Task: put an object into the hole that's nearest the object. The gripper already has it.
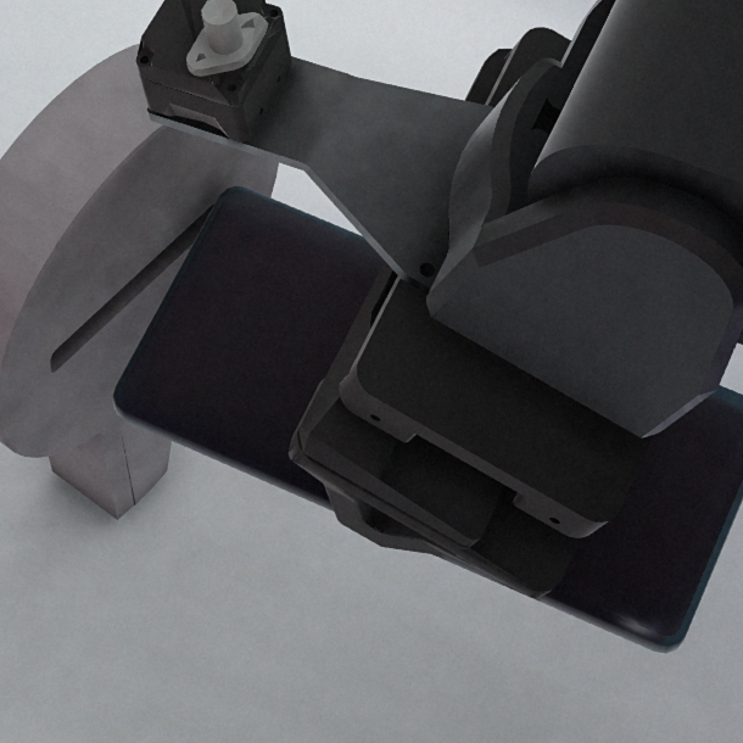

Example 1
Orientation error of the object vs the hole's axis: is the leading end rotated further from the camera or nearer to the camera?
nearer

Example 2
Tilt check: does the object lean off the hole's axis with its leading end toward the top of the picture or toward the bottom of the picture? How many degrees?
12 degrees down

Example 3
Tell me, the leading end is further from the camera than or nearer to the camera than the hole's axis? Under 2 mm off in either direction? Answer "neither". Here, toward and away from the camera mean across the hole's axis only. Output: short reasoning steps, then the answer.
Leading end at (167, 293), hole at (144, 277)
Gap along the axis ≈ 10.2 mm
Pushed straight in, it lands at (137, 272)
Its miss has a component of 8.7 px nearer to the camera
Scale that way ≈ 1.49 px/mm
Offset = 8.7 / 1.49 = 5.8 mm
=> nearer

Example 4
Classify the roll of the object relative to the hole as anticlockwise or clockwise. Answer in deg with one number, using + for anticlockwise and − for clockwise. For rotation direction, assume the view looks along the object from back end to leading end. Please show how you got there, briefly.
Across its leading end, its midline runs from (108, 401) to (224, 190)
Matched to the hole, that would run from (108, 393) to (223, 199)
So it's rolled about 7° anticlockwise
=> 7

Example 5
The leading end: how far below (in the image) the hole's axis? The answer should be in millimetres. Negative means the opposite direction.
0.0

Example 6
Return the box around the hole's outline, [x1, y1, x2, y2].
[50, 188, 235, 370]

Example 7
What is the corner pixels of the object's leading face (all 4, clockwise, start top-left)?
(224, 182), (224, 198), (109, 408), (108, 394)

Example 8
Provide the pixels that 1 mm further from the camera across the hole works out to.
1.5

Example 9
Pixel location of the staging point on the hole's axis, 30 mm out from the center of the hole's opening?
(233, 340)

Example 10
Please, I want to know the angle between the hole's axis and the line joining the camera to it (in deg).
67

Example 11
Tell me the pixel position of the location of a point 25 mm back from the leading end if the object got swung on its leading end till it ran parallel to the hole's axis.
(242, 346)

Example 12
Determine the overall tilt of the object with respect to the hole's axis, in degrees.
15
